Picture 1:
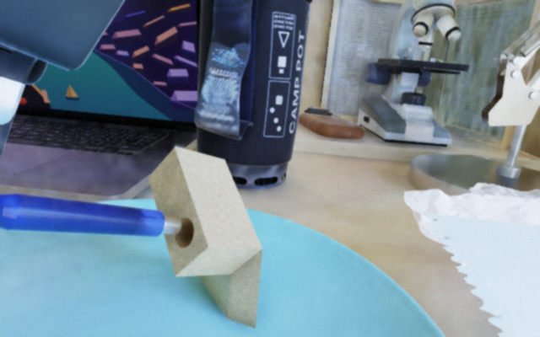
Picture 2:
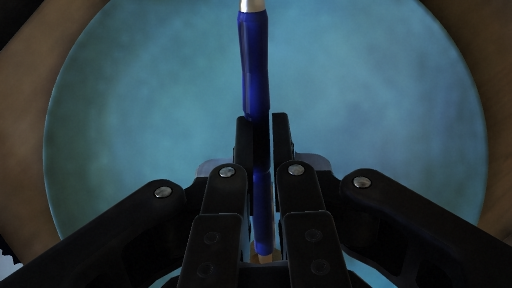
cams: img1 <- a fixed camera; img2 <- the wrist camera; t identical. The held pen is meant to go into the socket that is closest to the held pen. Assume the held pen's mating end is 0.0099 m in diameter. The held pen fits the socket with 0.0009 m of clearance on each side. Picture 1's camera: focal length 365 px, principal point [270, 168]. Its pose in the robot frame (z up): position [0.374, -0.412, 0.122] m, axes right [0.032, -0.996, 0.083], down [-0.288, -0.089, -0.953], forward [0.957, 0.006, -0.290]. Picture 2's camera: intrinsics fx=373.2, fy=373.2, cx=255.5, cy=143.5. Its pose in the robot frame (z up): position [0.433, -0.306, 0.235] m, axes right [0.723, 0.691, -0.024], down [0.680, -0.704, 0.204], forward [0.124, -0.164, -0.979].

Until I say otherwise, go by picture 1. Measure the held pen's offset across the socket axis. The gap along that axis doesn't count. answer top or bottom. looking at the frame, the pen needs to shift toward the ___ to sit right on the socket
bottom
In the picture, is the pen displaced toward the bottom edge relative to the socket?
No
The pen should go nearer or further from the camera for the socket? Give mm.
Nearer, 1.8 mm.
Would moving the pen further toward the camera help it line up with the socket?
Yes
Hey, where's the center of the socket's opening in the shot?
[184, 232]
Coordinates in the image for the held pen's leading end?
[177, 225]
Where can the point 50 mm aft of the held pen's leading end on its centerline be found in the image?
[31, 214]
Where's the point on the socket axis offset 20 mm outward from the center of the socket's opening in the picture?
[136, 229]
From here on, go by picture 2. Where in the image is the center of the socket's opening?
[260, 261]
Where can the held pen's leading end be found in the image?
[265, 260]
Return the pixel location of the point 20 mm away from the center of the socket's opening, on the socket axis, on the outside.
[258, 233]
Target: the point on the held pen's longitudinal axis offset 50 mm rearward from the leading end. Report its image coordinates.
[261, 184]
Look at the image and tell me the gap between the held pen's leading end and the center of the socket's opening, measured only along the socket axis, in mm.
2.0 mm
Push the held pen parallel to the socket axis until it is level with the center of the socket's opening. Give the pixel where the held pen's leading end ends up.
[265, 263]
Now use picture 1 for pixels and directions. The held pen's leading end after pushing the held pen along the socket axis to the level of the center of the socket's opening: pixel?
[181, 225]
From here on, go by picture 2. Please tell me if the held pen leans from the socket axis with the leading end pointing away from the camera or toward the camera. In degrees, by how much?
Toward, 0.1°
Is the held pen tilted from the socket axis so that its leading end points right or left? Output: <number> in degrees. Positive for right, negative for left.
-0.3
